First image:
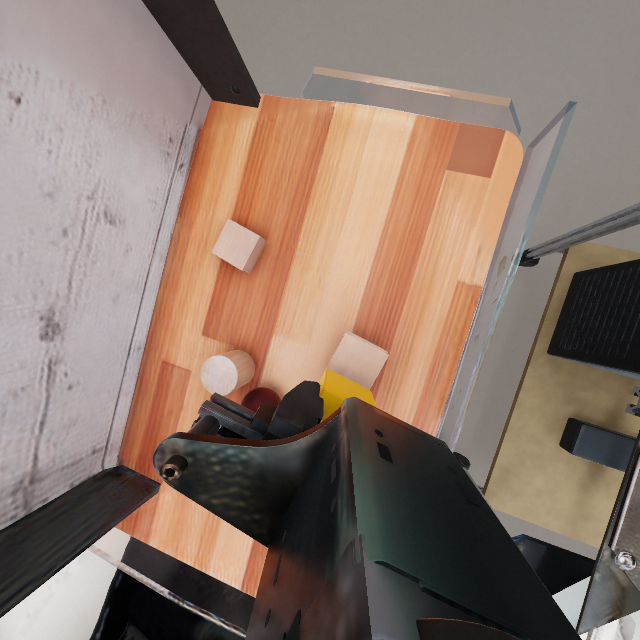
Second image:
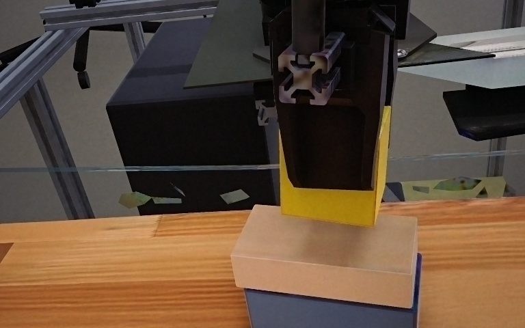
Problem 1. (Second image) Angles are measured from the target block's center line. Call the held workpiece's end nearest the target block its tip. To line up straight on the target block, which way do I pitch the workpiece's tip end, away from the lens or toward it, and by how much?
Away from the lens, 8°
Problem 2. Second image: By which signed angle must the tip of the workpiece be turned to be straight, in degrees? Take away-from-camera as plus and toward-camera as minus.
+8°
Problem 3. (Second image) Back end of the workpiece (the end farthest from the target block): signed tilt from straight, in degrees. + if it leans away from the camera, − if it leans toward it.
8°
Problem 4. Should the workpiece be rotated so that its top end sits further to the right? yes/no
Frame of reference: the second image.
no
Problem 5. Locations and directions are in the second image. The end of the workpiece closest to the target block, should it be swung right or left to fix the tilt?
It should be swung right.
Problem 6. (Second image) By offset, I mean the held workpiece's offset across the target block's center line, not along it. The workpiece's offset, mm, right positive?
4.3 mm
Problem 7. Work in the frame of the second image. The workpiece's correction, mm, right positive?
-4.3 mm
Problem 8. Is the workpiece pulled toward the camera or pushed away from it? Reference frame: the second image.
pulled
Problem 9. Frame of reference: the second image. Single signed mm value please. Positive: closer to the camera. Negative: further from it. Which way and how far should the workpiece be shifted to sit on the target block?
-1.4
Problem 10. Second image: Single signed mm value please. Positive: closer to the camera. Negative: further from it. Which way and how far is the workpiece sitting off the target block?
1.4
